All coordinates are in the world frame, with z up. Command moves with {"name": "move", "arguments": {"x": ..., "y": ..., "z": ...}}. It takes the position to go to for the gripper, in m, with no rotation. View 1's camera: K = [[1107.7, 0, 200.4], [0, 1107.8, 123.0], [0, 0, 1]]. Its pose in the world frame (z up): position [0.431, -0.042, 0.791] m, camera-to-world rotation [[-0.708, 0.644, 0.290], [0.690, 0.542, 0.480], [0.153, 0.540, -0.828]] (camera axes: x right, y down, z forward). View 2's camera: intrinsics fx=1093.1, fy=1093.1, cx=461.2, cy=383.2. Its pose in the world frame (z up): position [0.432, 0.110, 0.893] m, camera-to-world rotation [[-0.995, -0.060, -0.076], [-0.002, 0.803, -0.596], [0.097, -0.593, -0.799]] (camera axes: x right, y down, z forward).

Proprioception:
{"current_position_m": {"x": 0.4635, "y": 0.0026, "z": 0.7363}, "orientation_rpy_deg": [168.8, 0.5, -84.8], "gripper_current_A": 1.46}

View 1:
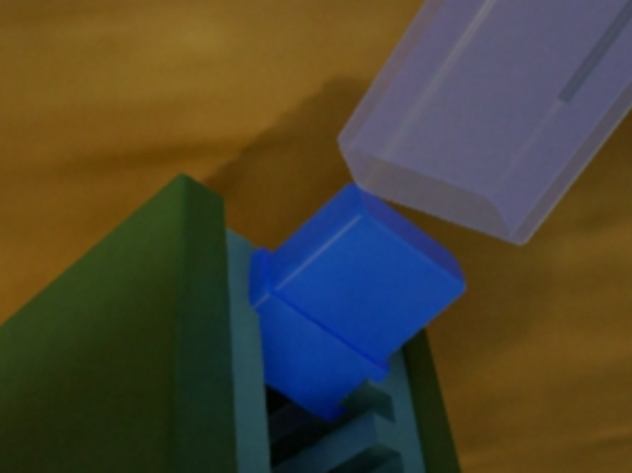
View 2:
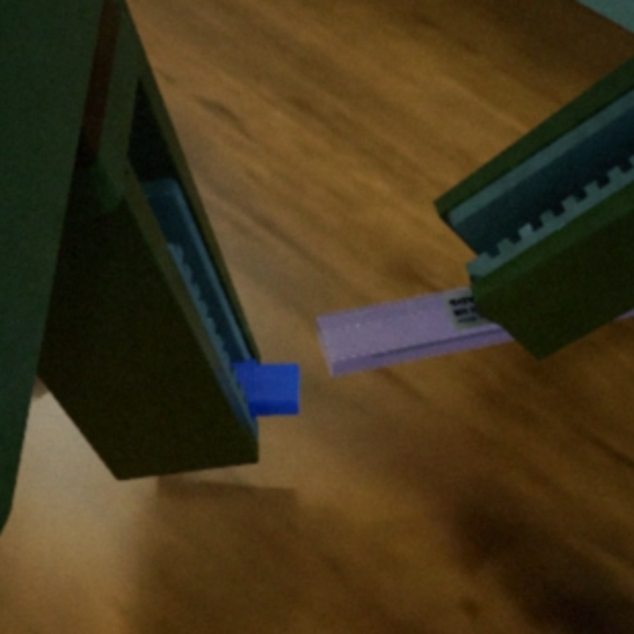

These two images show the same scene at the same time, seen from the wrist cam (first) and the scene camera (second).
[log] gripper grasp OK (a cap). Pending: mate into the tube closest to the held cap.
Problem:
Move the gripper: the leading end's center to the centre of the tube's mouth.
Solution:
{"name": "move", "arguments": {"x": 0.4598, "y": -0.0030, "z": 0.7411}}
